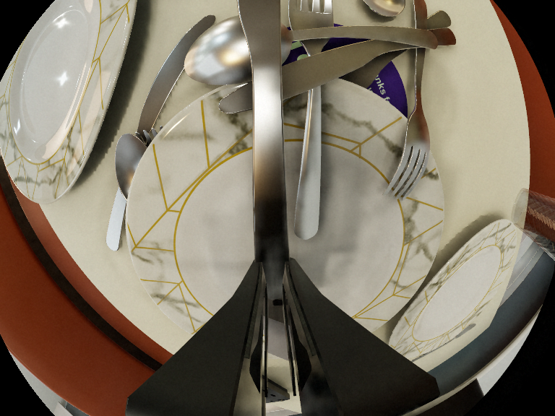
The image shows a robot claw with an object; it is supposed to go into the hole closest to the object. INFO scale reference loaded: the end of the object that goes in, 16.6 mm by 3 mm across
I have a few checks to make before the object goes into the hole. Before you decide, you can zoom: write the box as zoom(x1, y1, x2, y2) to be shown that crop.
zoom(210, 200, 360, 350)
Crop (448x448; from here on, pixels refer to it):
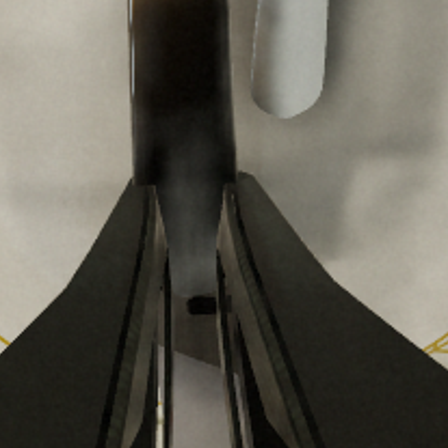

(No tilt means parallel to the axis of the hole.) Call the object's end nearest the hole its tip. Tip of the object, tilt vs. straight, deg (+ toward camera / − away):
-3°

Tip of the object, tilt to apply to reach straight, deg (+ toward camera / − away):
3°

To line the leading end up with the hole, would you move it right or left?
right

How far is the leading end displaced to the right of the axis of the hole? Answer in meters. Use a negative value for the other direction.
-0.008

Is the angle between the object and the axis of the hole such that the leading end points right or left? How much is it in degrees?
0 deg

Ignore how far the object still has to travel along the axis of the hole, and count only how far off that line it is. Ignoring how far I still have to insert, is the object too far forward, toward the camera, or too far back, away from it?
It's too far forward.

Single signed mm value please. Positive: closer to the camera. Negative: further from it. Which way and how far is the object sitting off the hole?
4

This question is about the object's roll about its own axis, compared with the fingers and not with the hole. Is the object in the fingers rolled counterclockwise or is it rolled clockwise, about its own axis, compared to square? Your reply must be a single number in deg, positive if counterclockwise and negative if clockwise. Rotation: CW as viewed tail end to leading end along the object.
-1
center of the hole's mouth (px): (236, 303)
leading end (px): (191, 290)
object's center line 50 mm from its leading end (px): (177, 34)
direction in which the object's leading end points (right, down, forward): [0.03, 0.91, 0.42]
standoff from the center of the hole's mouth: 0.008 m
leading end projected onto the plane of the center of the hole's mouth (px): (192, 318)
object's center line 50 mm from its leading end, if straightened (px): (175, 27)
